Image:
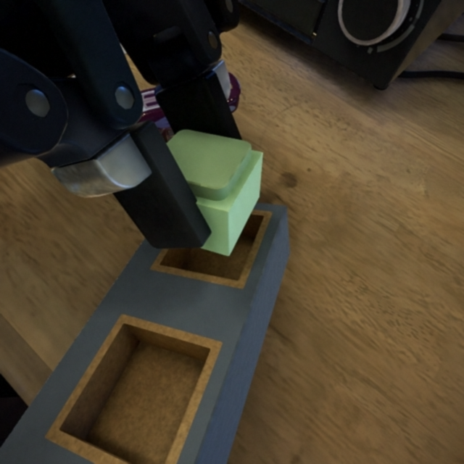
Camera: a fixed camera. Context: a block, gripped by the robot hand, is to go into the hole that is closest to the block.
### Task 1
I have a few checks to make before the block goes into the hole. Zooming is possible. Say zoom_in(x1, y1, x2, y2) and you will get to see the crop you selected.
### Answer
zoom_in(140, 110, 320, 290)
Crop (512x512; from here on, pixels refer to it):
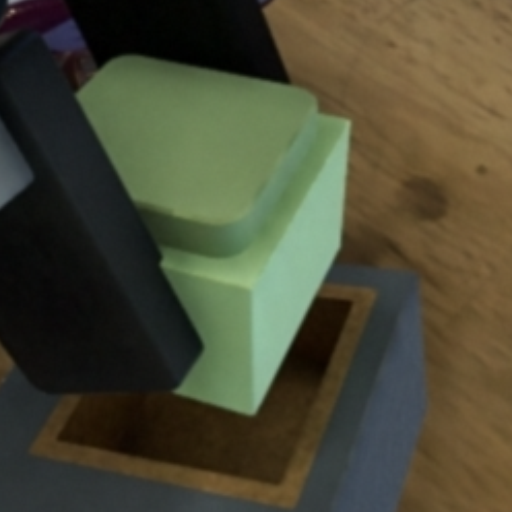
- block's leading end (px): (183, 292)
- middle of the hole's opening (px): (209, 368)
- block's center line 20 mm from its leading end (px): (171, 158)
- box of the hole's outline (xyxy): [55, 276, 354, 486]
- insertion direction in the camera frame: [0.18, 0.68, 0.71]
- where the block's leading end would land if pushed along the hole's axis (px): (208, 369)
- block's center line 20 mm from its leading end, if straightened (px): (140, 161)
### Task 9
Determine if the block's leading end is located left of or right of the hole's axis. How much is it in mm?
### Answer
left, 0.2 mm
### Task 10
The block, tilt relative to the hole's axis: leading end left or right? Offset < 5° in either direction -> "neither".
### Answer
left
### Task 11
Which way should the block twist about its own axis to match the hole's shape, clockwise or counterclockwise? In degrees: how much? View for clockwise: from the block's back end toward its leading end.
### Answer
counterclockwise, 1°
